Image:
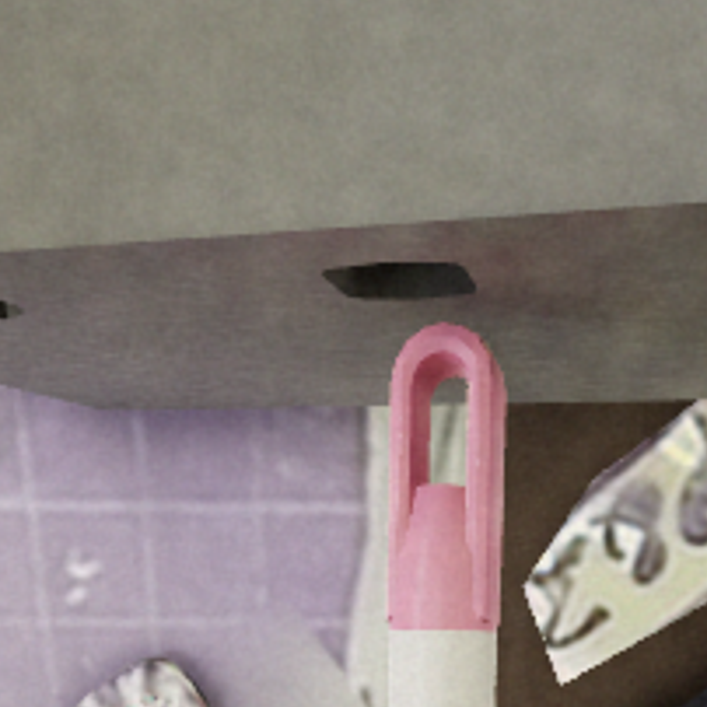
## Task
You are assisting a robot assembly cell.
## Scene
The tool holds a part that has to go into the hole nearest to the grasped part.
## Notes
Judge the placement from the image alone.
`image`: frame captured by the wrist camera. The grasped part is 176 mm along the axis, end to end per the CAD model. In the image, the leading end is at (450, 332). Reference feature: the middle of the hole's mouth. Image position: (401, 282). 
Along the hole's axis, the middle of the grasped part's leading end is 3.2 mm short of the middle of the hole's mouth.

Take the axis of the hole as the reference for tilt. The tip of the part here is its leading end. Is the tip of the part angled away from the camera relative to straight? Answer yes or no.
yes

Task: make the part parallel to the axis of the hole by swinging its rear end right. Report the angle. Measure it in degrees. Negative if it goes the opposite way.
0

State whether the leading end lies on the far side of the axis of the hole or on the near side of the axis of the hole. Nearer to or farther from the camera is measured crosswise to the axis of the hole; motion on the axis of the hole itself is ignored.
Far side
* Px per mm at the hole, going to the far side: 2.8
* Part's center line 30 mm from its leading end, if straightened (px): (444, 605)
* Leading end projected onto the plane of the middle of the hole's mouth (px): (451, 299)
